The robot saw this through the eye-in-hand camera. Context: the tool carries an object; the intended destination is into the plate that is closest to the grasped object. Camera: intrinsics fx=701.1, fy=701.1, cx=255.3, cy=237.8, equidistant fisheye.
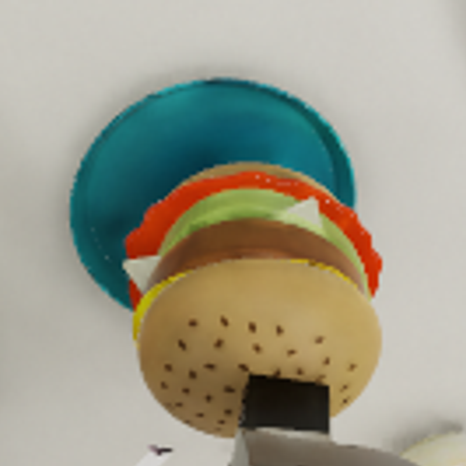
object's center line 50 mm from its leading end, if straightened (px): (283, 352)
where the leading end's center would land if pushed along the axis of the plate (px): (243, 227)
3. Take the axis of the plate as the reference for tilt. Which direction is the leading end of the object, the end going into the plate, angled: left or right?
right
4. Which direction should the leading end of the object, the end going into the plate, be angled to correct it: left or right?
left
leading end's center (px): (251, 250)
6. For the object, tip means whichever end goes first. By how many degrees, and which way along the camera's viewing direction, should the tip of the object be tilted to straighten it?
2° away from the camera
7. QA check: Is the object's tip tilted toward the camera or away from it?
The tip is tilted 2° toward the camera.
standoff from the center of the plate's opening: 14 mm
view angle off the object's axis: 39 deg
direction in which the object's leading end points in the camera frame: [-0.03, -0.61, 0.79]
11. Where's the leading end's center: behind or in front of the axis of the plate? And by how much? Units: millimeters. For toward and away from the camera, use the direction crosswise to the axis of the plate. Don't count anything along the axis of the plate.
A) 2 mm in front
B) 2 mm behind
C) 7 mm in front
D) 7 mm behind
D
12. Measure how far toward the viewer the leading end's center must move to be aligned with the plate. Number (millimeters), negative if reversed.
+7
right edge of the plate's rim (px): (351, 178)
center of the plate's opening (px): (216, 216)
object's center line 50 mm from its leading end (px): (255, 364)
